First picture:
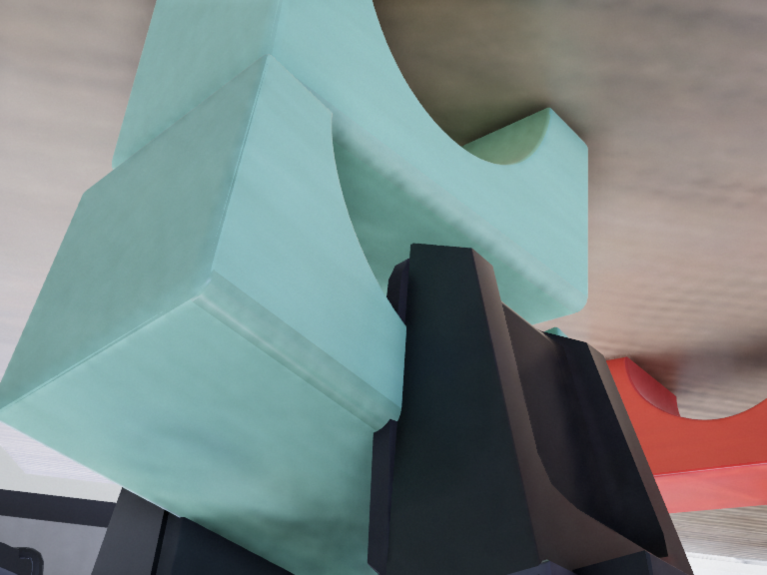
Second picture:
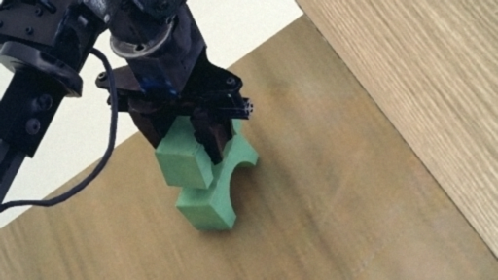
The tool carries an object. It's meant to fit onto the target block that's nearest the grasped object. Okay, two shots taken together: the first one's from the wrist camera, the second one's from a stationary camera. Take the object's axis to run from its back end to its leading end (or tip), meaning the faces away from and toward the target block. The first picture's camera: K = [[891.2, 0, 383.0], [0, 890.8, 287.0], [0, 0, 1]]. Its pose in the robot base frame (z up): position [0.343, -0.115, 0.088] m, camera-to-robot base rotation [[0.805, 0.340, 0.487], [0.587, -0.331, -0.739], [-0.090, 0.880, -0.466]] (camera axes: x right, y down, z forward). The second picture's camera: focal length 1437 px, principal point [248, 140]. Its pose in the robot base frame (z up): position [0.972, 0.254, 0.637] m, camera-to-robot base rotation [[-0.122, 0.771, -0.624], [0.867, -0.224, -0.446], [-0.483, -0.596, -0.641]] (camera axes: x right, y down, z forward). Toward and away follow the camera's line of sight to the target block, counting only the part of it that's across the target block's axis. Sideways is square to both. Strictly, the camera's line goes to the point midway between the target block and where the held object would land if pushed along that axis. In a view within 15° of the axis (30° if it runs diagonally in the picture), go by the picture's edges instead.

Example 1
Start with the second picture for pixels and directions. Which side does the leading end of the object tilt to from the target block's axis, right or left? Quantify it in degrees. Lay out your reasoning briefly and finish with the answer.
Leading end at [205, 155]
10 mm back along its center line: [201, 144]
If it were straight, that would be at [197, 146]
The difference has a component of 3.8 px right
At about 1.53 px/mm, that's 3.8 / 1.53 = 2.5 mm
Its back end leans asin(2.5 / 10) = 14° that way, so its leading end points left
Answer: Left, 14°
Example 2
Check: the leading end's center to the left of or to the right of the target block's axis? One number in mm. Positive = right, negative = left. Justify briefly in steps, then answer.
Leading end at [205, 155], target block at [205, 167]
Gap along the axis ≈ 8.1 mm
Pushed straight on, it lands at [211, 162]
Its miss has a component of 7.5 px right
Scale that way ≈ 1.51 px/mm
Offset = 7.5 / 1.51 = 5.0 mm
Answer: 5.0
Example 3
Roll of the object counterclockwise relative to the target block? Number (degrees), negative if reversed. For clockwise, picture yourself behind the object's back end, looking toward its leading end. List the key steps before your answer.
Across its leading end, its midline runs from [185, 153] to [225, 156]
Matched to the target block, that would run from [185, 154] to [225, 156]
So it's rolled about 0°
Answer: 0
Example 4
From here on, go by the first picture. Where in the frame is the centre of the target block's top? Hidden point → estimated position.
[369, 249]
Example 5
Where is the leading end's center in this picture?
[363, 286]
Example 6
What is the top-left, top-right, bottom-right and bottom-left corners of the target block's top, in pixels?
[104, 174], [265, 74], [591, 313], [432, 356]
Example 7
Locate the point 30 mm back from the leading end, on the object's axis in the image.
[336, 512]
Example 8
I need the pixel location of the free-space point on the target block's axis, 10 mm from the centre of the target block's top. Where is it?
[361, 319]
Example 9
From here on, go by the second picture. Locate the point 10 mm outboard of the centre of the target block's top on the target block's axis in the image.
[198, 158]
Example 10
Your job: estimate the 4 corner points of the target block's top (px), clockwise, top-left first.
[202, 131], [237, 129], [209, 204], [173, 206]
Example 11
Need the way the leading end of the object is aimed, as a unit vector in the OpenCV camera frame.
[0.27, 0.73, 0.63]
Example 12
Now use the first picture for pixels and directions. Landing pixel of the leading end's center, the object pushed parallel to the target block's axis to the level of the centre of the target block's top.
[370, 229]
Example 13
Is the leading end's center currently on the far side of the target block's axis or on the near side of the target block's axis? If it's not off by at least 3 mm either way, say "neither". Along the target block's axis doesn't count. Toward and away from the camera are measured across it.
Near side
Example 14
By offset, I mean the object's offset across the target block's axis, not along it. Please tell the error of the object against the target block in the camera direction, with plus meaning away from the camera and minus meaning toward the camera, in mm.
-5.0 mm
